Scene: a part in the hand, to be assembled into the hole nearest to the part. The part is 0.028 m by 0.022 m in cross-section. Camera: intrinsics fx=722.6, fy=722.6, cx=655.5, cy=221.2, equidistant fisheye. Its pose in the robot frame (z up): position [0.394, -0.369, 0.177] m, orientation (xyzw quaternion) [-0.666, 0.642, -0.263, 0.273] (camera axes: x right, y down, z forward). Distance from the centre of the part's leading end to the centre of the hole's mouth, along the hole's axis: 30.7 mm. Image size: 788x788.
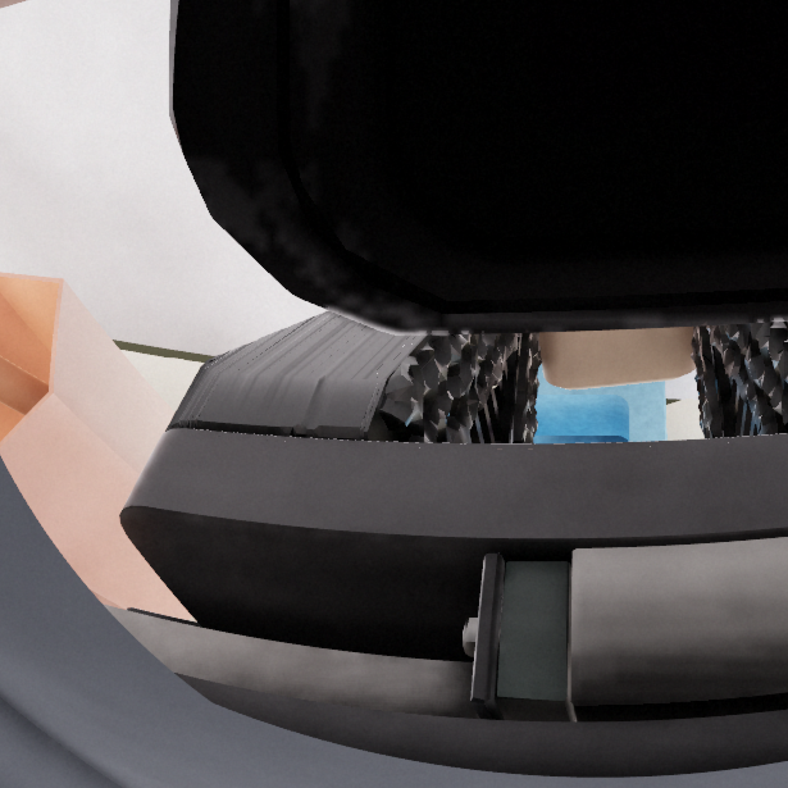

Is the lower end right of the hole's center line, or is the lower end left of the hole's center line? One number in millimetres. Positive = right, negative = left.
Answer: 14

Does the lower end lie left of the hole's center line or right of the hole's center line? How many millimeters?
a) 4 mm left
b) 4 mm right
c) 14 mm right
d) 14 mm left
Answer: c

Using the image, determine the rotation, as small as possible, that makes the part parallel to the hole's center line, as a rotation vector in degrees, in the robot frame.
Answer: [1, -12, 0]

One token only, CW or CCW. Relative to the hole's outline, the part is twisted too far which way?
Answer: CCW

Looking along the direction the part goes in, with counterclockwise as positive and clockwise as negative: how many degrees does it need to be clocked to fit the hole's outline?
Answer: -7°

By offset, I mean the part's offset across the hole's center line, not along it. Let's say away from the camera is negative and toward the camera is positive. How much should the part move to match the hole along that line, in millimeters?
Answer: +1 mm

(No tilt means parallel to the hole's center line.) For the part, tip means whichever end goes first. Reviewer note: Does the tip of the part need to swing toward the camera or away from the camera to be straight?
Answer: The tip needs to swing 12° away from the camera.

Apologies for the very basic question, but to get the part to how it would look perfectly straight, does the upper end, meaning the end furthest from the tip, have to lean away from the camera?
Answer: No

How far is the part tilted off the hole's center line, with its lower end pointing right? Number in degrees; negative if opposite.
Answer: -2

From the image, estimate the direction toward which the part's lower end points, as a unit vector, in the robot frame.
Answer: [-0.20, -0.02, -0.98]

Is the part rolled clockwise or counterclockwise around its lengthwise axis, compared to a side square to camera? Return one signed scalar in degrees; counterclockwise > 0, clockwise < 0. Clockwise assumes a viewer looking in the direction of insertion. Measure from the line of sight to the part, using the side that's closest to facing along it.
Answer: 3

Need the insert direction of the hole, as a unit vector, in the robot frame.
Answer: [0.00, 0.00, -1.00]
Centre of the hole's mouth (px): (563, 439)
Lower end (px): (617, 349)
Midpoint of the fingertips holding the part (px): (613, 251)
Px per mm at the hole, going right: 4.5
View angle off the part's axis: 46°
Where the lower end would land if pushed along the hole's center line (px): (623, 426)
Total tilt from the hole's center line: 12°
